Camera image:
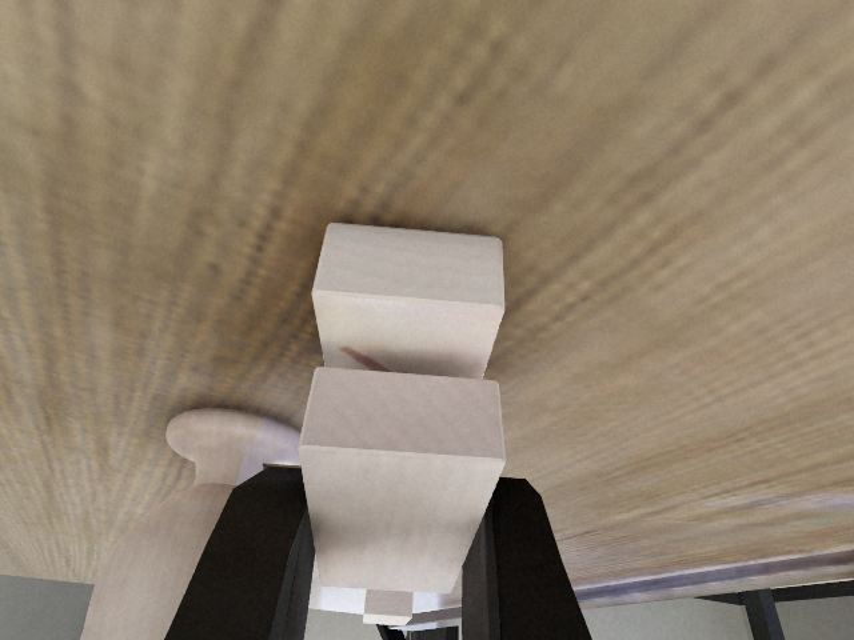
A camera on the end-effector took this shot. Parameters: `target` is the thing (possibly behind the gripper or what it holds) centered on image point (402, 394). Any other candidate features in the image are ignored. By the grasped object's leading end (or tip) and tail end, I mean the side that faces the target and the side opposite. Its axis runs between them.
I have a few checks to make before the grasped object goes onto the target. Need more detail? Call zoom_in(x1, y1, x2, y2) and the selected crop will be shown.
zoom_in(170, 190, 540, 560)
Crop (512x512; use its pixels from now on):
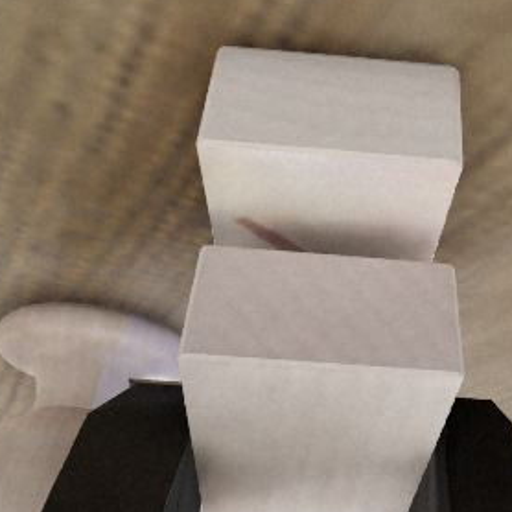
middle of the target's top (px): [321, 283]
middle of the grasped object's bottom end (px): [315, 379]
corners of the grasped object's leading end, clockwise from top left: [200, 242], [455, 261], [389, 468], [221, 458]
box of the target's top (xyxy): [190, 143, 468, 367]
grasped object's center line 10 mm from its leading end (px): [310, 447]
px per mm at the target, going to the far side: 3.2
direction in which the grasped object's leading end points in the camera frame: [0.02, -0.72, 0.69]
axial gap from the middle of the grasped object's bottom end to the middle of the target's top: 0.0105 m
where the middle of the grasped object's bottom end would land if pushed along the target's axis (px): [320, 312]
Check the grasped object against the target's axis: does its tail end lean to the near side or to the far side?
near side
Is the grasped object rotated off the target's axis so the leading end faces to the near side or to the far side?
far side
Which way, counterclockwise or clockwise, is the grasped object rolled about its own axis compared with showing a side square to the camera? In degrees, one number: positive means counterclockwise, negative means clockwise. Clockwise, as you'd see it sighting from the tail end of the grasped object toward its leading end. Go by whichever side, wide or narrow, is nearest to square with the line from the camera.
-1
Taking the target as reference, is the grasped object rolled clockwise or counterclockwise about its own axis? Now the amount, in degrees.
clockwise, 1°
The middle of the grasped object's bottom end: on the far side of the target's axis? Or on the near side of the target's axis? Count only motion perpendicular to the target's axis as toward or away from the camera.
far side
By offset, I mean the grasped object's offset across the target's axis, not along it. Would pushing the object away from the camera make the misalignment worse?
Yes
